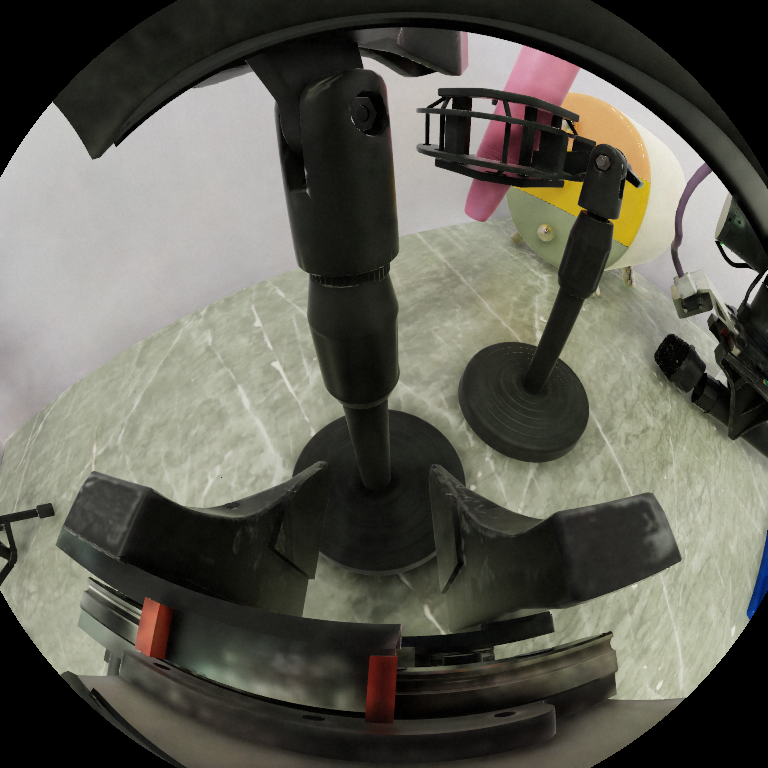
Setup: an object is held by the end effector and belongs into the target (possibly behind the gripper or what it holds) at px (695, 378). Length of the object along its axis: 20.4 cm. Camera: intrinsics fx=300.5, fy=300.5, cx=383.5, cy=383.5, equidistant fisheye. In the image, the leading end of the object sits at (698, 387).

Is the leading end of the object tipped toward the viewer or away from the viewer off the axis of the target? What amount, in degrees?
7.7 degrees toward

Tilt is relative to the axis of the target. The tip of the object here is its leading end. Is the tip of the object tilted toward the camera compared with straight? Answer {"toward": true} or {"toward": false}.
{"toward": true}

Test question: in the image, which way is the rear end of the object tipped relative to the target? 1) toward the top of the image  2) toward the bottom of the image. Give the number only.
1

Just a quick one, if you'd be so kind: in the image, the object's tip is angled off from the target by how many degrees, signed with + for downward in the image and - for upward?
+12.2°
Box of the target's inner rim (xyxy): [685, 364, 705, 392]
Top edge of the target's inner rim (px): (705, 364)
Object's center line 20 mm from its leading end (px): (711, 396)
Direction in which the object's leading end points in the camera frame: [-0.72, -0.45, 0.53]
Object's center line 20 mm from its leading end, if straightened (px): (709, 399)
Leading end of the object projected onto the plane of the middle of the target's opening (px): (693, 381)
